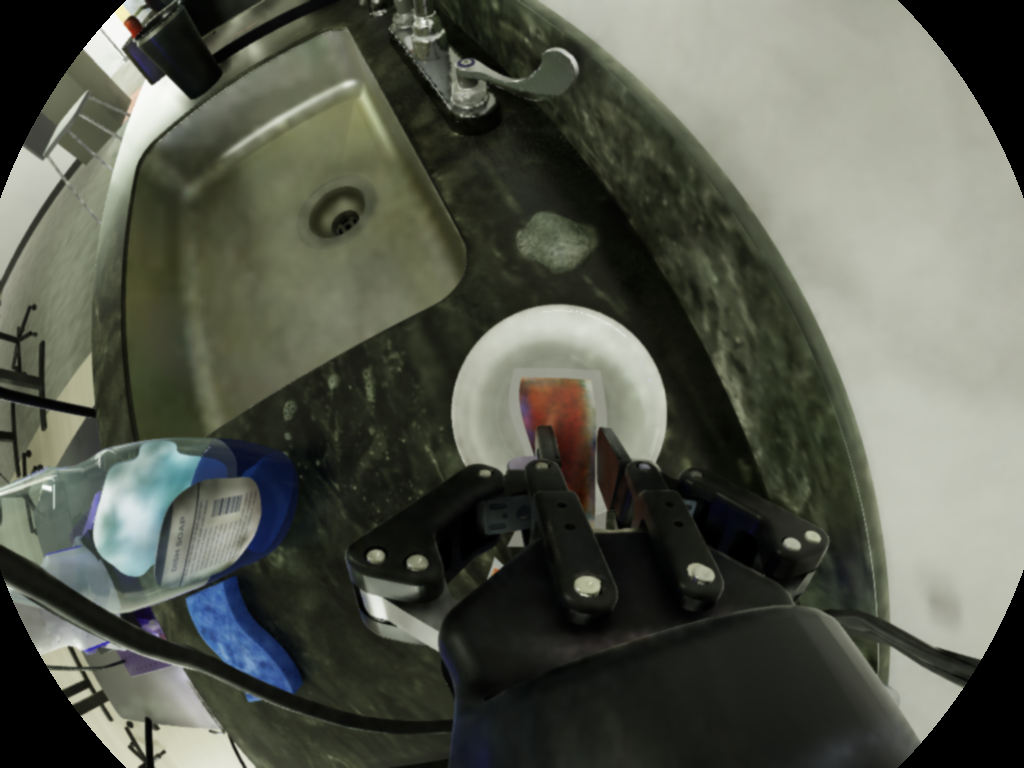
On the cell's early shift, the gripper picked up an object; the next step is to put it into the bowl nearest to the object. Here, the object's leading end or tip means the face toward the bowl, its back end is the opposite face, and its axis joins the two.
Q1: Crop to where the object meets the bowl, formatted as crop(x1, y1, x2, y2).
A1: crop(270, 160, 840, 730)
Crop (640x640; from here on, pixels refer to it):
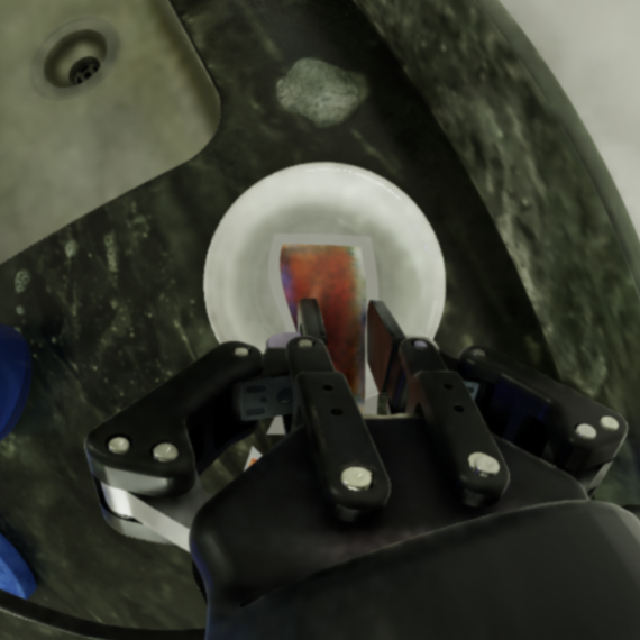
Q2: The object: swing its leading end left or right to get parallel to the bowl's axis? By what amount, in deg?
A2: 1° right
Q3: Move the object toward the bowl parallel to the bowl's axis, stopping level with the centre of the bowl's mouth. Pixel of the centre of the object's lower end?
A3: (312, 333)
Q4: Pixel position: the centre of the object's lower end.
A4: (318, 337)
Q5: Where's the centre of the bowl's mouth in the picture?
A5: (329, 281)
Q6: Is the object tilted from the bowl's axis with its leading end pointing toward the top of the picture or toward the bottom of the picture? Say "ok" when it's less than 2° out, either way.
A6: down
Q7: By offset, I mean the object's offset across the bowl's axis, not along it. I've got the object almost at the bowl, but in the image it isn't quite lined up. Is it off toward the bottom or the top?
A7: bottom
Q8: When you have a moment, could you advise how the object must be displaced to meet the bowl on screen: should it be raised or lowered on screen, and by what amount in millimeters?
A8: Raised, 24.3 mm
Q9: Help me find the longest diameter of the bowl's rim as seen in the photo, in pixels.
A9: 235
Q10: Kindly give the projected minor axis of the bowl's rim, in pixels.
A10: 230
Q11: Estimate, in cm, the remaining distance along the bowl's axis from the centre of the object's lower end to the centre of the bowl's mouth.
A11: Hard to tell from nearly end-on: roughly 1.60 to 3.70 cm. A look from the side would help.
